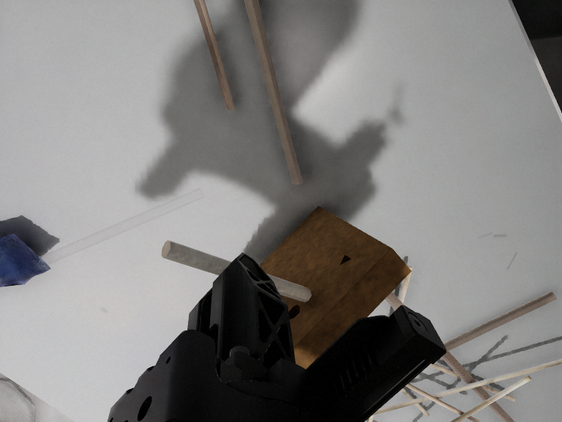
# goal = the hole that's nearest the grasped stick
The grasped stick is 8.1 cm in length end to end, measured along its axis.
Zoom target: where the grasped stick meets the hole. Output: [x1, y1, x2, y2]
[260, 240, 360, 340]
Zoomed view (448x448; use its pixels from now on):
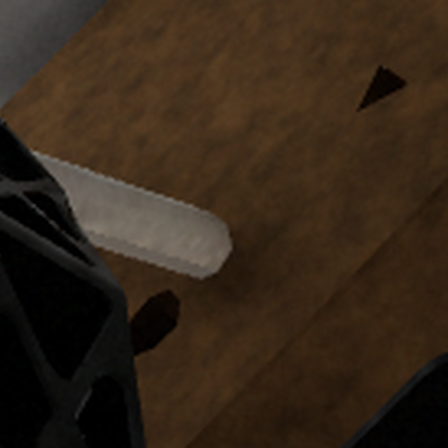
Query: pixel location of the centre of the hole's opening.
[151, 322]
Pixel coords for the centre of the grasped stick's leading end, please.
[207, 246]
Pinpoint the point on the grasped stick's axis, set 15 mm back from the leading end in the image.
[114, 215]
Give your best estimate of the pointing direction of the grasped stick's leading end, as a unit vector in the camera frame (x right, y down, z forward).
[0.69, 0.33, 0.65]
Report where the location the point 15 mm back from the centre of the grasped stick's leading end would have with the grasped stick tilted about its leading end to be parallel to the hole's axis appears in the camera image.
[121, 160]
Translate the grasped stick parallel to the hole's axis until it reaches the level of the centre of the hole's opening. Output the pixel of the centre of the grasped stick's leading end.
[218, 256]
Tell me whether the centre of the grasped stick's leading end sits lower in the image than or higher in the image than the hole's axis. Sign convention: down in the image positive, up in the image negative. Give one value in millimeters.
-10
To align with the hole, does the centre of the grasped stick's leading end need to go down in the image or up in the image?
Down
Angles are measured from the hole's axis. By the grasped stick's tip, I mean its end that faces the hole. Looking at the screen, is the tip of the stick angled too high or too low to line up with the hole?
Too high
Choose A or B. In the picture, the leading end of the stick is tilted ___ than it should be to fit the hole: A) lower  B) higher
B
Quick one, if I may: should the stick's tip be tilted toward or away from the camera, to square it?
Toward
